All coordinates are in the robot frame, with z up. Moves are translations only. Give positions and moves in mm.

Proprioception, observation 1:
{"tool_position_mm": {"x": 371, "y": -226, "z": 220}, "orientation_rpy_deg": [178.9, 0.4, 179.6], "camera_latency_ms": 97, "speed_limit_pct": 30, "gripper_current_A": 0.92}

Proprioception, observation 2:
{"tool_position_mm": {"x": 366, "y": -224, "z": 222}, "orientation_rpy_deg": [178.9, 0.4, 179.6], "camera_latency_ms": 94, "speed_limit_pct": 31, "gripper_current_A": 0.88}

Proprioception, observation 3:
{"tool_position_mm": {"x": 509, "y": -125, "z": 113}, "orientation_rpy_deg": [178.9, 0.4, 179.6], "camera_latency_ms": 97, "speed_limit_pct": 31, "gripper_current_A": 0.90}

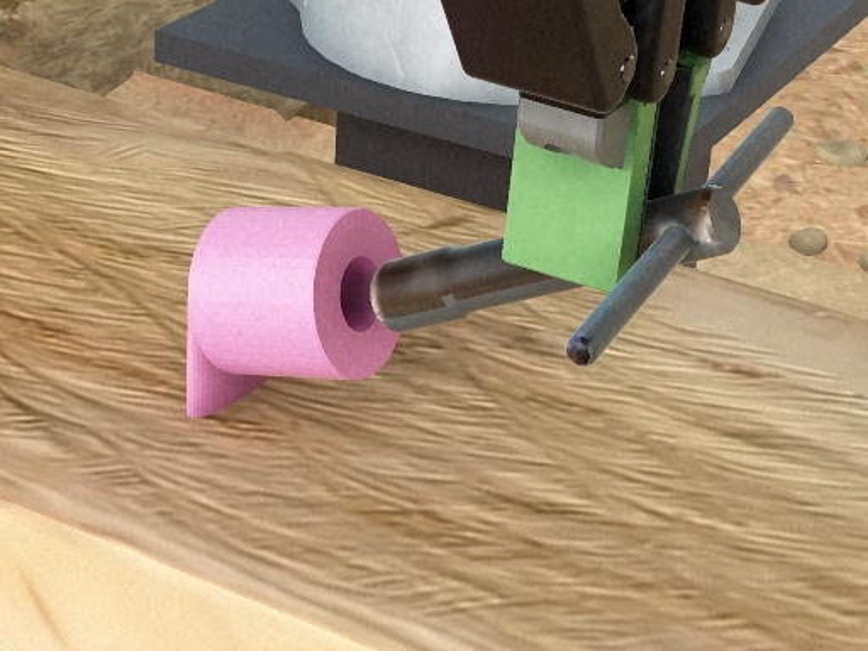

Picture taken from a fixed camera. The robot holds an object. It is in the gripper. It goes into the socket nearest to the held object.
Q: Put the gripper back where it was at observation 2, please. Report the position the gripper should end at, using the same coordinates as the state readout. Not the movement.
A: {"x": 366, "y": -224, "z": 222}

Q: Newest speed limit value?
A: 31%
